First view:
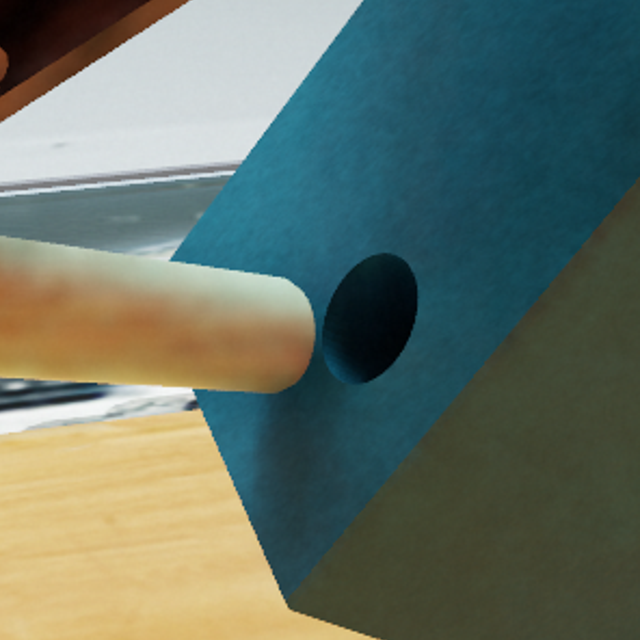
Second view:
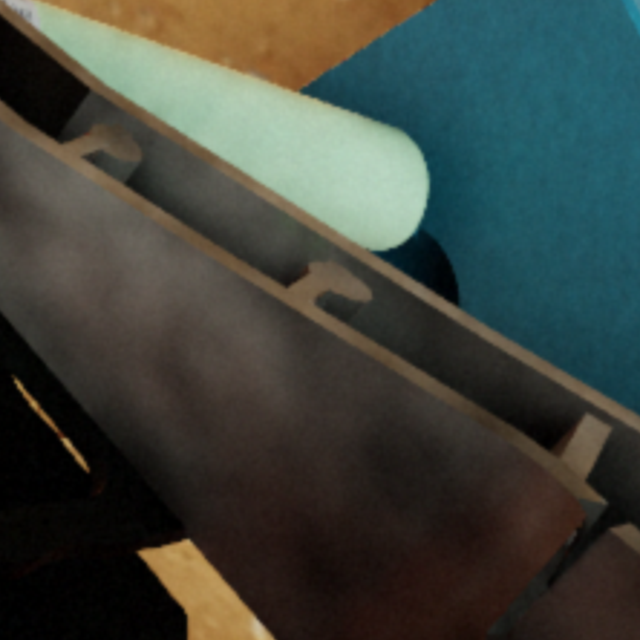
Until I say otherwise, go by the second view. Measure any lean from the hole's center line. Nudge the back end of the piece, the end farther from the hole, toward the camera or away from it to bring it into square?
Toward the camera
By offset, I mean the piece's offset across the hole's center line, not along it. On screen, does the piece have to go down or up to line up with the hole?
Down
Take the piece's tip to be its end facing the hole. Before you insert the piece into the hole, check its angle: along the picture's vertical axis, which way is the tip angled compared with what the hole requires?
Down
